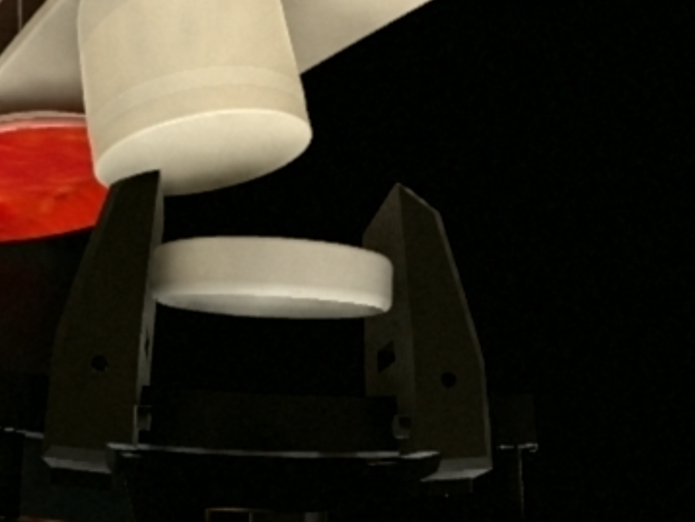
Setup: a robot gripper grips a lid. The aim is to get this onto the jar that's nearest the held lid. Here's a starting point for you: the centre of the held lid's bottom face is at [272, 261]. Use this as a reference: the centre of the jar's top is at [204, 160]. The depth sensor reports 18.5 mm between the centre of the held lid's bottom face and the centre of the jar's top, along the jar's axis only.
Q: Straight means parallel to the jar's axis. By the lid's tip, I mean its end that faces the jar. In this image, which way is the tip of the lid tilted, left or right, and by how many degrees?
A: Right, 15.1 degrees

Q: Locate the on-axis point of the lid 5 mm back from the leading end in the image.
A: [270, 288]

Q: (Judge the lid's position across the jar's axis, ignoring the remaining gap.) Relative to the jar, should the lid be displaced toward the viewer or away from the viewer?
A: Toward the viewer

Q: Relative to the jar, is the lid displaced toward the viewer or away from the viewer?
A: Away from the viewer

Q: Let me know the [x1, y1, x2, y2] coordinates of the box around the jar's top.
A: [95, 111, 312, 196]

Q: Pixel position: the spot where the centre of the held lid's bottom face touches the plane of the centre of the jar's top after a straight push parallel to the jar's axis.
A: [252, 169]

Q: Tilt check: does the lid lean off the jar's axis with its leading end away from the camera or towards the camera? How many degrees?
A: 0.4° away

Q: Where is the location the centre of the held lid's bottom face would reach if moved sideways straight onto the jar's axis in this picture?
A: [224, 261]

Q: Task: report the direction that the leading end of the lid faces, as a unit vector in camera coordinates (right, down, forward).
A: [0.04, -0.96, 0.27]

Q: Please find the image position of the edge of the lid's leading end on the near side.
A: [272, 237]

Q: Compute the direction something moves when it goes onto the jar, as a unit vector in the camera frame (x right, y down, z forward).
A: [-0.22, -0.94, 0.25]

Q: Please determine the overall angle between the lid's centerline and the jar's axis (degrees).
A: 15.1
